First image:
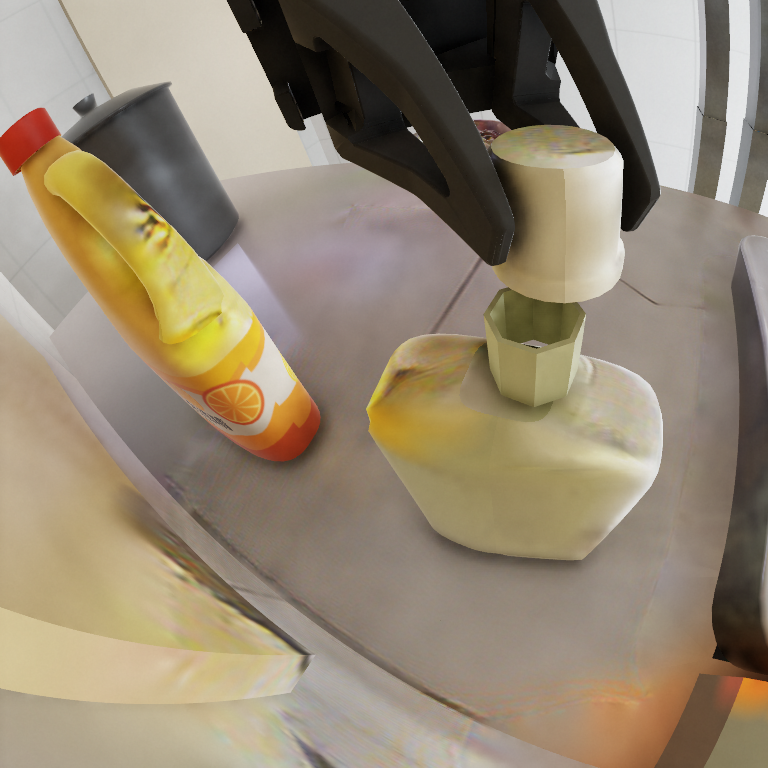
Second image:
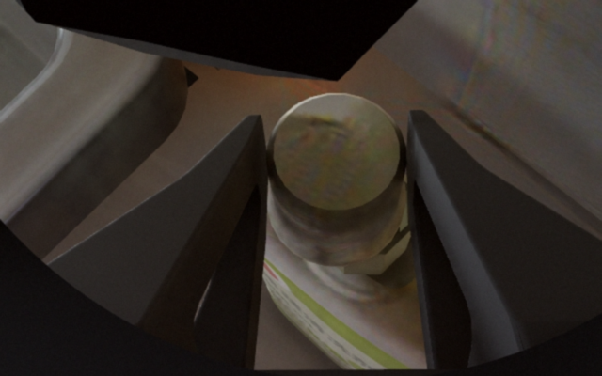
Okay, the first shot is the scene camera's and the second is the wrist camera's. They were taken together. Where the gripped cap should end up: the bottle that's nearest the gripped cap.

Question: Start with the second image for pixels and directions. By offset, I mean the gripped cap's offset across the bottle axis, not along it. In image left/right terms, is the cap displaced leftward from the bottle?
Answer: Yes

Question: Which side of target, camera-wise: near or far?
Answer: Near.

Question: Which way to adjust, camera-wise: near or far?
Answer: Far.

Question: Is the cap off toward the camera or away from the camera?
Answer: toward the camera
